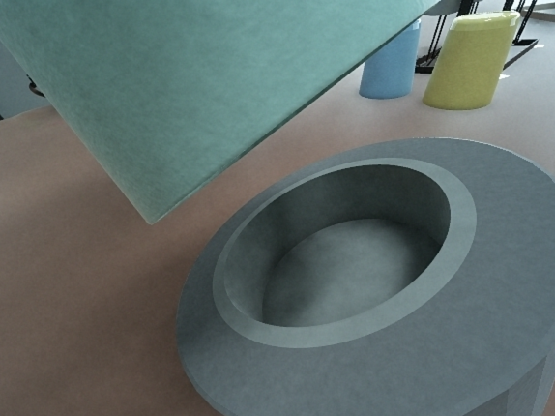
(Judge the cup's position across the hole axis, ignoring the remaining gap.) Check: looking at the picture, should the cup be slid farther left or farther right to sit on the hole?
Farther left
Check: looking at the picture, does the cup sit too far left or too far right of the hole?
Too far right
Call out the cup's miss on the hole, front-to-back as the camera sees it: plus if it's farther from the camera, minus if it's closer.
-4.1 mm
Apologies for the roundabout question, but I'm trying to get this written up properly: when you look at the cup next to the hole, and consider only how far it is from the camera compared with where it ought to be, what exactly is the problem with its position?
It's too close to the camera
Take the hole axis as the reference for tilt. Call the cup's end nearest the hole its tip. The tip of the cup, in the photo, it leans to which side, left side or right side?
right
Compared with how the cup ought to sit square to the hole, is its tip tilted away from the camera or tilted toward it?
Toward it
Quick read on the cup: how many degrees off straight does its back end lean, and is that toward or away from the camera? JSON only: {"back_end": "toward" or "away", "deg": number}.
{"back_end": "away", "deg": 11}
